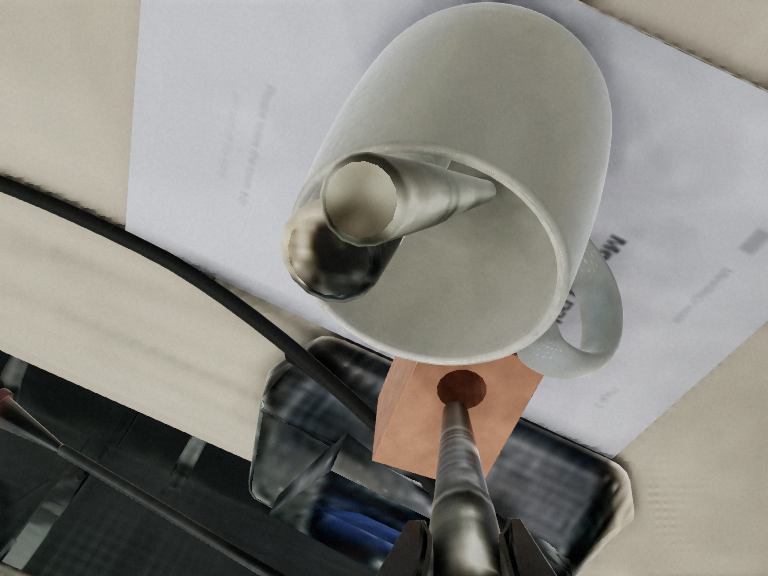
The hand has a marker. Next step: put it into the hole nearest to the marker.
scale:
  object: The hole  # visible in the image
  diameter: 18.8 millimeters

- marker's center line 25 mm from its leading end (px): (457, 438)
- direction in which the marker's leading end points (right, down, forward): [0.07, -0.21, 0.97]
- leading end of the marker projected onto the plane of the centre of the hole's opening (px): (454, 405)
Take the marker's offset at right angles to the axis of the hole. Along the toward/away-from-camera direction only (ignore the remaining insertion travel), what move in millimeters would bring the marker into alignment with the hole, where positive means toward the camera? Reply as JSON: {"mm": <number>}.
{"mm": 7.2}
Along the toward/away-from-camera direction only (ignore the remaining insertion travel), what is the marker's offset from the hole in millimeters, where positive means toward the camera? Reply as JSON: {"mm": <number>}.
{"mm": -7.2}
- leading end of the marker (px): (455, 411)
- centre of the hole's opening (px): (461, 389)
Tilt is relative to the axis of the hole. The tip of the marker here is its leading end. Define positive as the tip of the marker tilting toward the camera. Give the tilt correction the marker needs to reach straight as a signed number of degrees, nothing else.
16.6
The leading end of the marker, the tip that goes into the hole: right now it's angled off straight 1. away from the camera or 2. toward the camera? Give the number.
1
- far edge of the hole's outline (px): (462, 409)
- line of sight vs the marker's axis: 22.1 deg
